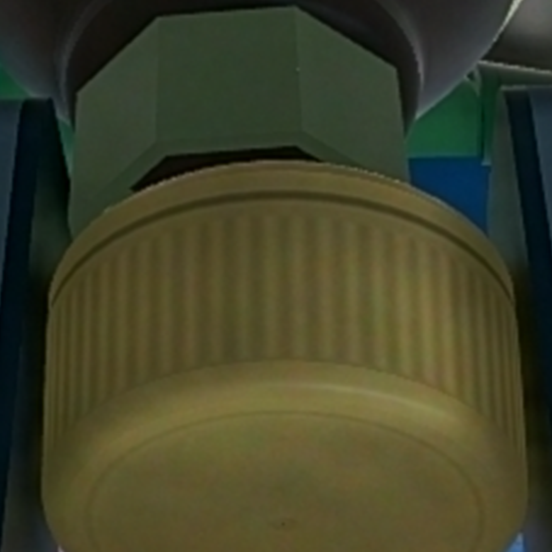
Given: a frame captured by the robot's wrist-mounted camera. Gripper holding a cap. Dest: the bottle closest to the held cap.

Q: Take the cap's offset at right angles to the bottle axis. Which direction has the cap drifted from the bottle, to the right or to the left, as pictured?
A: It has drifted to the right.
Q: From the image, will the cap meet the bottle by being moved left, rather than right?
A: Yes
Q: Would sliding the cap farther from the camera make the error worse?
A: No
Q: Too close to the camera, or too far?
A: Too close.
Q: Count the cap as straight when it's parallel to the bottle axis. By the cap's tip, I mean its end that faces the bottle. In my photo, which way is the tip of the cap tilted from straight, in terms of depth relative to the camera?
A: Toward the camera
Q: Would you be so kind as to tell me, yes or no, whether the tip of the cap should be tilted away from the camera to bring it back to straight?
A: Yes
